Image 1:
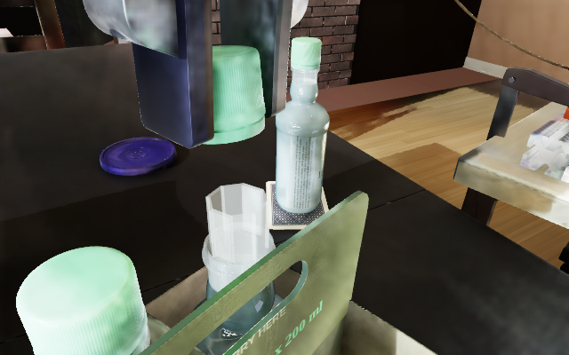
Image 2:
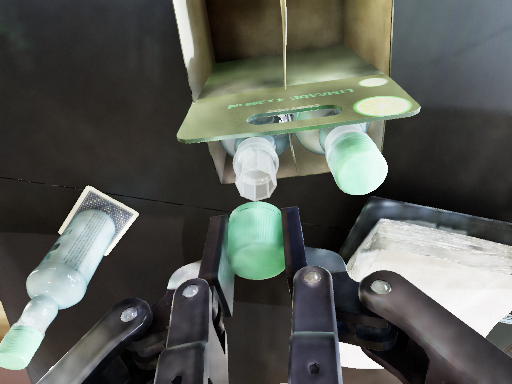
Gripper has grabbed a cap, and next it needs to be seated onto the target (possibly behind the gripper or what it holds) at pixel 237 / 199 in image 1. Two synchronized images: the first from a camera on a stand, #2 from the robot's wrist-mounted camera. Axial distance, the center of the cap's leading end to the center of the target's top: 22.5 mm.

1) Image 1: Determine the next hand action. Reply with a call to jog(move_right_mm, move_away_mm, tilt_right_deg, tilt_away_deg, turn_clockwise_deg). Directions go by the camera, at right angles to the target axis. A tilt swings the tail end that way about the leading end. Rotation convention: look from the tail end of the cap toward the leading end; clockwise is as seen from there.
jog(3.1, -4.6, 4, -4, 0)
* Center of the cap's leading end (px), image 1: x=223, y=129
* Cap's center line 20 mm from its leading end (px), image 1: x=214, y=61
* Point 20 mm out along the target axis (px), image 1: x=235, y=142
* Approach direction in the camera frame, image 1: [-0.03, 0.86, 0.50]
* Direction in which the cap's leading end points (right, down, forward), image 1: [0.06, 0.89, 0.44]
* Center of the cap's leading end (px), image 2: x=256, y=221
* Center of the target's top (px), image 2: x=256, y=184
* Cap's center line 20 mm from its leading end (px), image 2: x=257, y=257
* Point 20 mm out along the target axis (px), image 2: x=256, y=208
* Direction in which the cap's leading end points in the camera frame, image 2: [-0.03, -0.64, 0.77]
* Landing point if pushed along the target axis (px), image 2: x=256, y=193
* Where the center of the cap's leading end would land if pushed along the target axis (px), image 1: x=227, y=192
